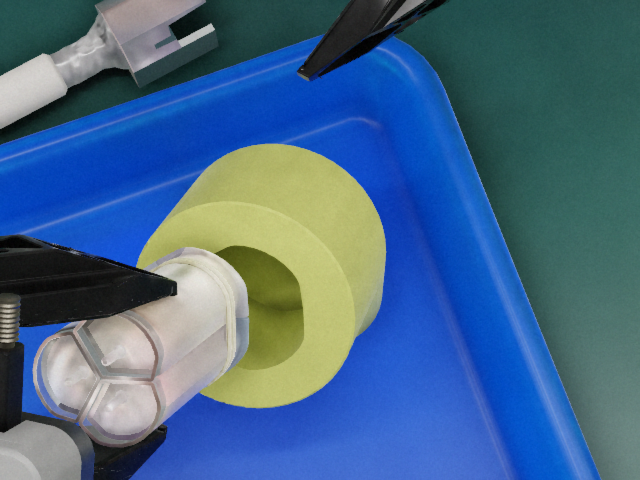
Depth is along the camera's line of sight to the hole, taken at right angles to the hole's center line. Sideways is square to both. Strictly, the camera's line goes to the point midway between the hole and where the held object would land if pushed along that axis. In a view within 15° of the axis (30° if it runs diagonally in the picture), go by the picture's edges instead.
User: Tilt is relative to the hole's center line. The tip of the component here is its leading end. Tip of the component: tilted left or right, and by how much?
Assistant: Right by 8°

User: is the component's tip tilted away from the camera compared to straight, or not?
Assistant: yes

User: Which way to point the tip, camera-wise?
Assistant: Toward the camera.

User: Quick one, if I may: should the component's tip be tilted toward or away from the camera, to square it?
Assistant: Toward

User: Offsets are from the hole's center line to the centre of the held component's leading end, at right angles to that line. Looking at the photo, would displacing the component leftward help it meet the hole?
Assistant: No
